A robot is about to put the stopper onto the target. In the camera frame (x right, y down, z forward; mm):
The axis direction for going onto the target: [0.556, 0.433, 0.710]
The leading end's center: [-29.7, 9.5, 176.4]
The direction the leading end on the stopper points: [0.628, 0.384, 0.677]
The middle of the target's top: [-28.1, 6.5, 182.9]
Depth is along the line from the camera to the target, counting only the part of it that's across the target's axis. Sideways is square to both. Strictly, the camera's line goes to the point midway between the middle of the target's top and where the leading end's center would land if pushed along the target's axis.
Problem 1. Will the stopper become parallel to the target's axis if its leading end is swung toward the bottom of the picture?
Yes

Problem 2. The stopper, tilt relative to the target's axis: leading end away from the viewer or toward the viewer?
Toward

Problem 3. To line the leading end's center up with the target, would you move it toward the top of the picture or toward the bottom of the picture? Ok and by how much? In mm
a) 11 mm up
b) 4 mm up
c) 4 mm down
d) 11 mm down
b

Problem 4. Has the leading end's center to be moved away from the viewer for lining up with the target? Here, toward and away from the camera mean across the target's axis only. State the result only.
Yes
